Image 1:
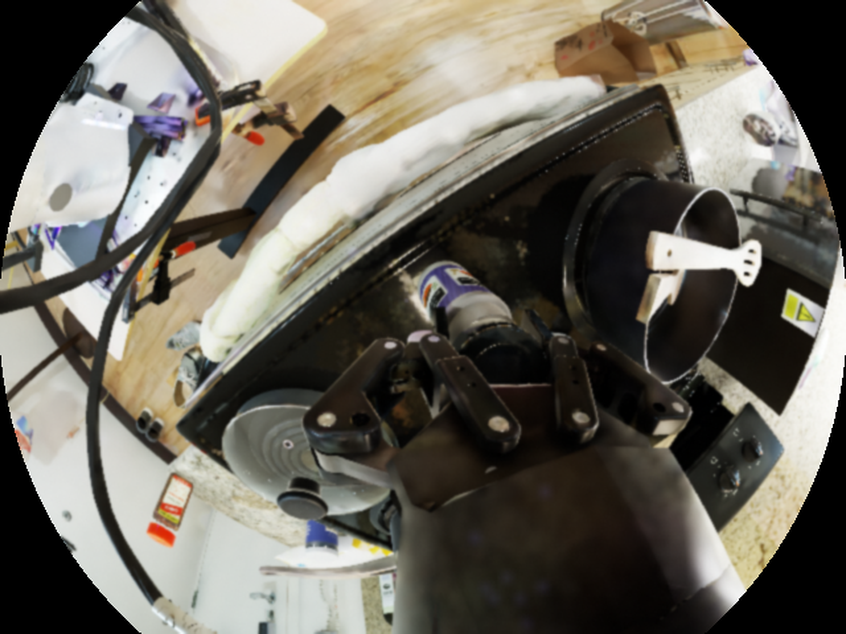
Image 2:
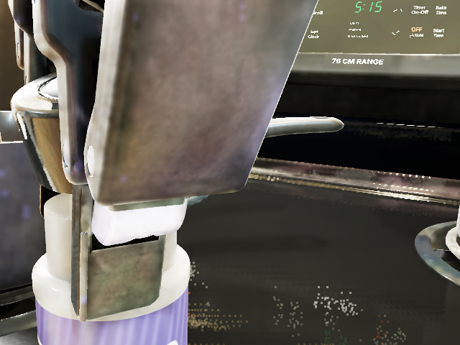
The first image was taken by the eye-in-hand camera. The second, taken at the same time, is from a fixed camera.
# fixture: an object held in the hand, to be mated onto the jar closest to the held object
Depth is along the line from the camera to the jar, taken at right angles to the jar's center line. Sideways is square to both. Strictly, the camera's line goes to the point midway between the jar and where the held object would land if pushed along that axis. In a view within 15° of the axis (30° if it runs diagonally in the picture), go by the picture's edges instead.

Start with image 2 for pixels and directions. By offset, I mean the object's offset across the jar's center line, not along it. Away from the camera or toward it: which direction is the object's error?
Toward the camera.
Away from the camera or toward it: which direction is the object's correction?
Away from the camera.
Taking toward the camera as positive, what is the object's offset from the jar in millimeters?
4.9 mm
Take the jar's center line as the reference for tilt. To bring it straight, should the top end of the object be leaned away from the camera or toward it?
Lean it 14 degrees away from the camera.
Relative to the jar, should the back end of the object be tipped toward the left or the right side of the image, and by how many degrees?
Toward the right side, 11 degrees
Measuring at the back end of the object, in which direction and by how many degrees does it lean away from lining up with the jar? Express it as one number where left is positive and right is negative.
+11°
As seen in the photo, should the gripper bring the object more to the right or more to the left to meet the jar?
It should bring it more to the left.
